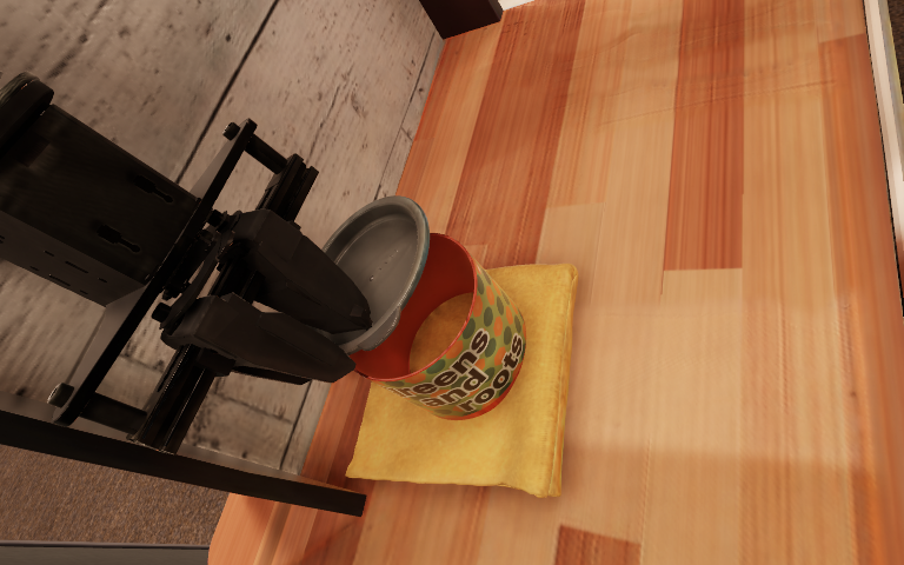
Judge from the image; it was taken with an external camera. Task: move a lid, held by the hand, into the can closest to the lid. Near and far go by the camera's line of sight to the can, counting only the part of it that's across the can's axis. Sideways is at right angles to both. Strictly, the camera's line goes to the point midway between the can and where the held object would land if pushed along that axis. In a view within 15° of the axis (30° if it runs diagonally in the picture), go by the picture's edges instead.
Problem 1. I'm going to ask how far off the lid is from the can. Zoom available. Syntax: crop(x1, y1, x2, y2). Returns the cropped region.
crop(300, 150, 580, 430)
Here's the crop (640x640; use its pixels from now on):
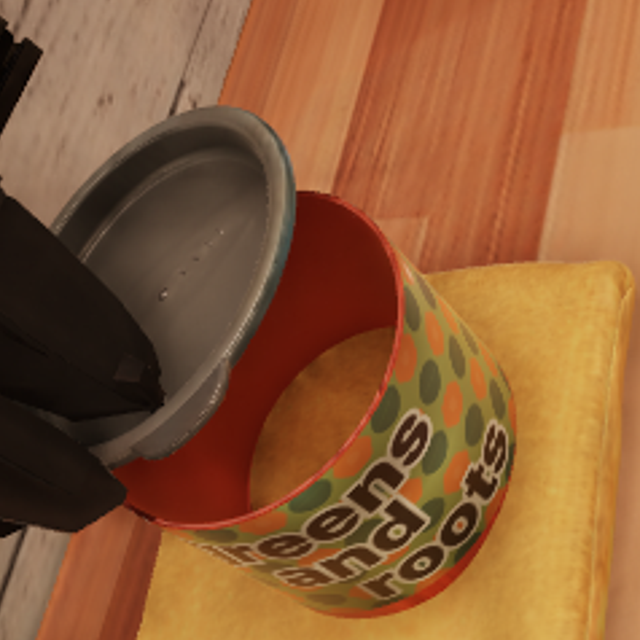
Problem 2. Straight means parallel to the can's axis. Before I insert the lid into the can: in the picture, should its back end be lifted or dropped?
Lifted
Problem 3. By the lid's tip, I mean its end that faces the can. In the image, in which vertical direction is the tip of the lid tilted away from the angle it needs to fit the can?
Up
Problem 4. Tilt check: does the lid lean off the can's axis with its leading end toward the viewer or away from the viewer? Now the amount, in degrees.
Toward, 8°
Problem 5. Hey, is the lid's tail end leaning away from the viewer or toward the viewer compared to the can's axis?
Away
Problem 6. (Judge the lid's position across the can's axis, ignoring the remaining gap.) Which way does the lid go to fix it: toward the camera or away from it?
Toward the camera, 6.5 mm.
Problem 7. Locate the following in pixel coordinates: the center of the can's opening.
(235, 348)
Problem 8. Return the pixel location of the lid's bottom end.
(159, 298)
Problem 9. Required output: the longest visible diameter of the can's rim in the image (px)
364 px
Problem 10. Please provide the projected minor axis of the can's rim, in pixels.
260 px
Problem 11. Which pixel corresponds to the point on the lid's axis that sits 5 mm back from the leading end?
(137, 283)
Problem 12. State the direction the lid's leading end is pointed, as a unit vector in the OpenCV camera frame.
[0.61, 0.45, 0.65]
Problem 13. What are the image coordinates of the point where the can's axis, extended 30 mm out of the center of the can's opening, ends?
(125, 261)
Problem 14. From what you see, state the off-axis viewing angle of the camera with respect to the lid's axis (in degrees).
57°
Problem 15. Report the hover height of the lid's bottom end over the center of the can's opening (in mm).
14.5 mm
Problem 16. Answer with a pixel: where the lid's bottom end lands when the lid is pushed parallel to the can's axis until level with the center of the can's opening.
(209, 337)
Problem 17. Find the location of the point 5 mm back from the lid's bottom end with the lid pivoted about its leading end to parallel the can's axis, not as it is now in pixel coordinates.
(140, 283)
